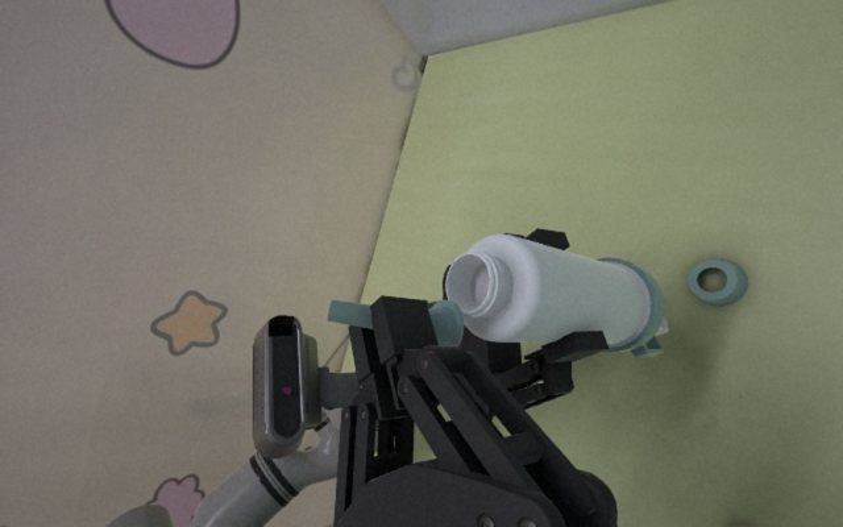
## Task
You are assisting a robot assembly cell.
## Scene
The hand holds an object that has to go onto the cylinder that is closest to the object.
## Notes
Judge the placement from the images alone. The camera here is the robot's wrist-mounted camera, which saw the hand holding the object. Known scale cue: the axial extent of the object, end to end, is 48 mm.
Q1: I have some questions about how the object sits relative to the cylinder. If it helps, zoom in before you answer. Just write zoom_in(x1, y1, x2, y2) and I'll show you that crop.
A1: zoom_in(290, 180, 580, 470)
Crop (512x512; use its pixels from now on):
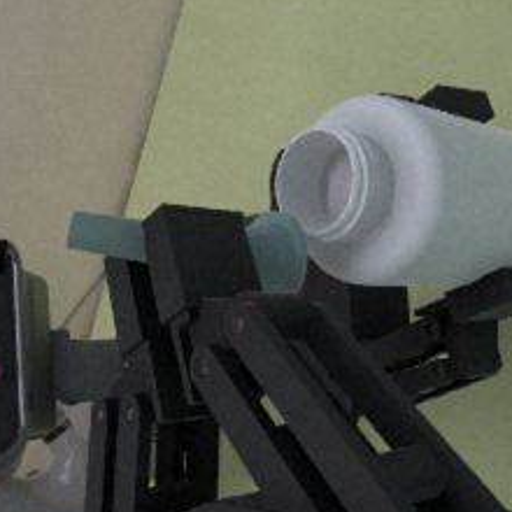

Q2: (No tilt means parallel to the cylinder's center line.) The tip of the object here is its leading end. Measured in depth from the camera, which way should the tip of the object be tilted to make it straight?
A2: Away from the camera

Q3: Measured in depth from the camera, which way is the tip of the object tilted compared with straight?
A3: Toward the camera

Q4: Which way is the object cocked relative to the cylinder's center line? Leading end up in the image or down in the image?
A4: down

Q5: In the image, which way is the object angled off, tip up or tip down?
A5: Tip down

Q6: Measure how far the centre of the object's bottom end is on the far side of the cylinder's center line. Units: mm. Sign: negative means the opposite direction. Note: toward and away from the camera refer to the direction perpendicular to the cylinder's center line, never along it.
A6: 7.7

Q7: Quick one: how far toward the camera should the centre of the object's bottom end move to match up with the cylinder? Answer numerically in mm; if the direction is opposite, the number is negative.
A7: 7.7

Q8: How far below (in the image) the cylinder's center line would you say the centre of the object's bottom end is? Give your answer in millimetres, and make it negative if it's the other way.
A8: 17.9

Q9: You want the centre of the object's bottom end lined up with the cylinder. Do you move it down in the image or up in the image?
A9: up

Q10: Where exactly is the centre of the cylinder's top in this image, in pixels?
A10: (312,180)

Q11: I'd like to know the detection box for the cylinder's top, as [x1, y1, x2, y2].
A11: [273, 124, 357, 237]

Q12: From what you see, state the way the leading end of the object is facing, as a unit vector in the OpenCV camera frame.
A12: [0.79, 0.22, 0.58]

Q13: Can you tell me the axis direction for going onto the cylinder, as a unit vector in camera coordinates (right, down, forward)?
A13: [0.76, 0.15, 0.63]

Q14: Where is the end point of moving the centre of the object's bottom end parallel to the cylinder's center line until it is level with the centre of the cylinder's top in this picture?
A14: (277,262)

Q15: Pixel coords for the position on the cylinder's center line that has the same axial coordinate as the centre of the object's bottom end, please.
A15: (307,179)

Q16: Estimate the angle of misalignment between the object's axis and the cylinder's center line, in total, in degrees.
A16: 5°
